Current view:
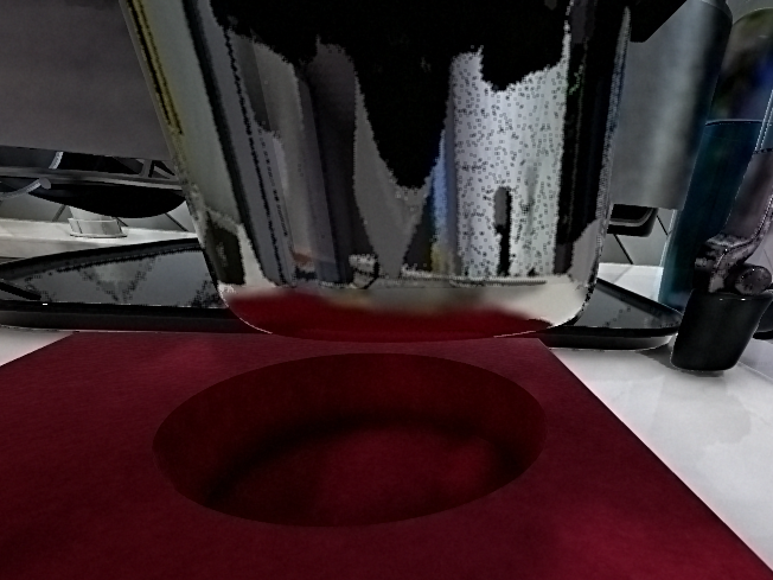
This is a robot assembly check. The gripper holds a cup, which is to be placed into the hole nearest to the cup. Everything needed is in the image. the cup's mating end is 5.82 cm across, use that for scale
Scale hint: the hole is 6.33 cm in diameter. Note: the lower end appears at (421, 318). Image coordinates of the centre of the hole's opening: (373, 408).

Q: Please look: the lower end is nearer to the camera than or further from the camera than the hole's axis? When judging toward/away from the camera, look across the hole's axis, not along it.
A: Further

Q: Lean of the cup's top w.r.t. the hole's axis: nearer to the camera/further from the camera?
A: Further

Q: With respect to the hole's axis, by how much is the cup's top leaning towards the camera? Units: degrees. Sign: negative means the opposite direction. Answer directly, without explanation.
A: -6.6

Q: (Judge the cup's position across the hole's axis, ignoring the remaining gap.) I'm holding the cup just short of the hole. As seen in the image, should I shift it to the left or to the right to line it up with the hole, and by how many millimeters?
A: To the left, 9.1 mm

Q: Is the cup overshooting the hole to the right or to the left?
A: right

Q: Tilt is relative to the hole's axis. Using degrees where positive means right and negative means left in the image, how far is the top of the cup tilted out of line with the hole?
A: -2.9°

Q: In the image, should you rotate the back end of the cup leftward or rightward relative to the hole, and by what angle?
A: Rightward, 2.9°

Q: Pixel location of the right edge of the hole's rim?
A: (540, 404)

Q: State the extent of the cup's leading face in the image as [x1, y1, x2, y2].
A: [246, 303, 577, 348]

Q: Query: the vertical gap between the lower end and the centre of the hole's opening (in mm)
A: 15.6 mm

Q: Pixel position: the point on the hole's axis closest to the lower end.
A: (365, 320)

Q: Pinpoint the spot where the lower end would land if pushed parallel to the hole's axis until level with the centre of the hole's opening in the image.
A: (423, 402)

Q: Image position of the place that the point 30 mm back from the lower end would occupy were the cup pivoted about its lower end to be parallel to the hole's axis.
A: (416, 86)
